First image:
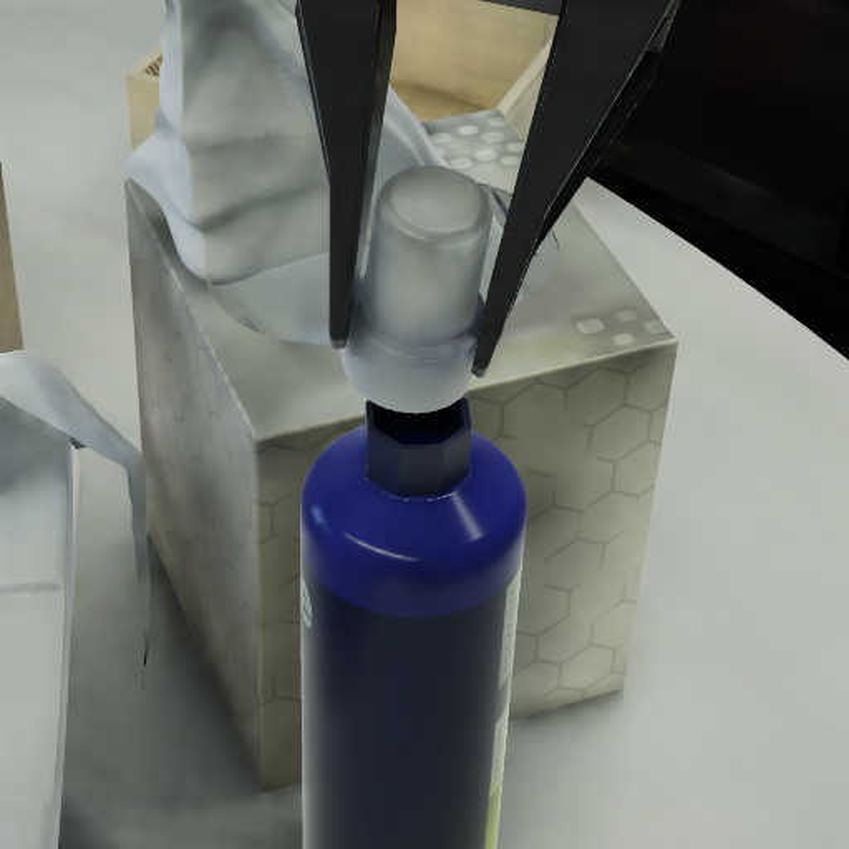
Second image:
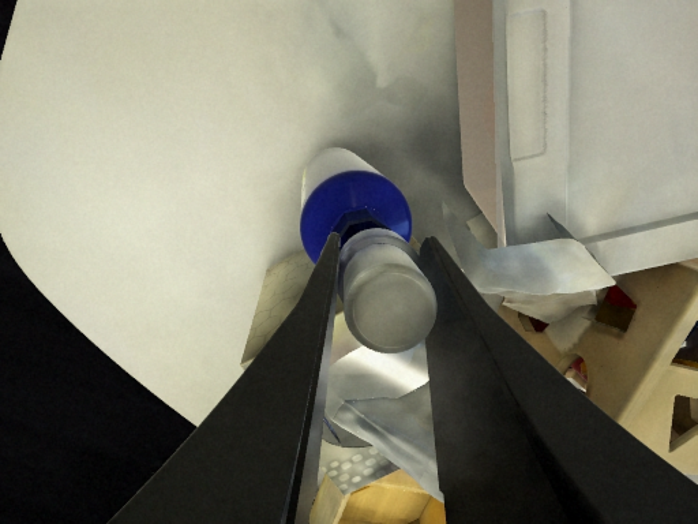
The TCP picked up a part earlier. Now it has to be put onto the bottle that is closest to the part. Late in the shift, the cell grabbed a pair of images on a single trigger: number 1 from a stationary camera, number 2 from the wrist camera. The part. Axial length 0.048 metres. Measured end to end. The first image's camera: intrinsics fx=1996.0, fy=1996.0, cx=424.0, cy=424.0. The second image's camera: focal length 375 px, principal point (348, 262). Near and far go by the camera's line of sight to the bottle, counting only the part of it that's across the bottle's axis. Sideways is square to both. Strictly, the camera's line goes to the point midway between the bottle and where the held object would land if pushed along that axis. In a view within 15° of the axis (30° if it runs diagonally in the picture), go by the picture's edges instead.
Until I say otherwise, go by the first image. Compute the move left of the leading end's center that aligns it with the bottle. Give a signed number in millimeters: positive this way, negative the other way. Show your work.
Leading end at (409, 361), bottle at (417, 414)
Gap along the axis ≈ 10.5 mm
Pushed straight on, it lands at (407, 399)
Its miss has a component of 10.9 px left
Scale that way ≈ 4.66 px/mm
Offset = 10.9 / 4.66 = 2.3 mm
Final answer: -2.3

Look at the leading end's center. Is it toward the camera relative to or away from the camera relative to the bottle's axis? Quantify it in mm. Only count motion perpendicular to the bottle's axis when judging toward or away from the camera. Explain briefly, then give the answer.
The first image: leading end at (409, 361), bottle at (417, 414)
The second image: leading end at (376, 268), bottle at (364, 247)
Let g be the gap along the axis, d the offset away from the first image's camera, and s the offset to the right in the first image
s ≈ -2.3 mm
In the first image it looks 11.1 mm out along the axis: 0.76 g + 0.65 d = 11.1
In the second image it looks 8.6 mm out along the axis: 0.35 g + 0.88 d - 0.31 s = 8.6
Solving: g = 10.5 mm, d = 4.8 mm
Final answer: away, 4.8 mm

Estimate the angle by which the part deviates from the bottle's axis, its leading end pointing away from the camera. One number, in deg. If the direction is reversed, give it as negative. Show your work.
If it were straight, the part would be seen about 51° from end-on
It's seen about 41° from end-on
Its tail end leans 51 - 41 = 10° toward the camera, so its leading end points away from the camera
Final answer: 10
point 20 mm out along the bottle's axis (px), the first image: (420, 340)
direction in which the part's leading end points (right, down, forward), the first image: [-0.11, 0.63, 0.77]
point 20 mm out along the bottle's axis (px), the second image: (373, 266)
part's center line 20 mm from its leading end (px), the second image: (381, 282)
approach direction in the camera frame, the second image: [-0.11, -0.36, 0.93]
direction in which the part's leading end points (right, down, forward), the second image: [-0.01, -0.20, 0.98]
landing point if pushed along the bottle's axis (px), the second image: (371, 257)
